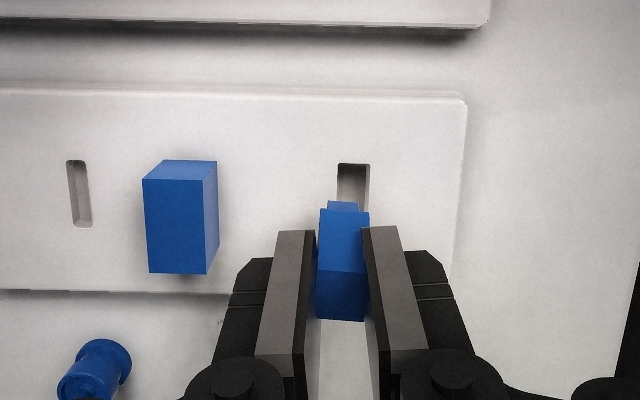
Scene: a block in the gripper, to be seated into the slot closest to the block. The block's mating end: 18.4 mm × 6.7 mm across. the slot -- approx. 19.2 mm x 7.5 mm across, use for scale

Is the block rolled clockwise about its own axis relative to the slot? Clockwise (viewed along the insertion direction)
yes
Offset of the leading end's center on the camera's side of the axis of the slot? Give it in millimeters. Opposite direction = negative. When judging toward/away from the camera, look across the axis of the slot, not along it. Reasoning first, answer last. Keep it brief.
Leading end at (339, 240), slot at (352, 203)
Gap along the axis ≈ 9.9 mm
Pushed straight in, it lands at (338, 224)
Its miss has a component of 19.6 px further from the camera
Scale that way ≈ 3.97 px/mm
Offset = 19.6 / 3.97 = 4.9 mm
So: -4.9
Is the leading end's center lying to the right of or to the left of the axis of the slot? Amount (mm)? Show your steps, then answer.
Leading end at (339, 240), slot at (352, 203)
Gap along the axis ≈ 9.9 mm
Pushed straight in, it lands at (338, 224)
Its miss has a component of 16.3 px to the left
Scale that way ≈ 4.23 px/mm
Offset = 16.3 / 4.23 = 3.9 mm
So: left, 3.9 mm
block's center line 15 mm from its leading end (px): (340, 270)
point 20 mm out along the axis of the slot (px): (357, 235)
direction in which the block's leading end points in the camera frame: [0.02, -0.31, 0.95]
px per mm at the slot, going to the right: 4.3
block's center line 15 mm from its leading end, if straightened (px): (341, 270)
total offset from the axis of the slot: 6.3 mm
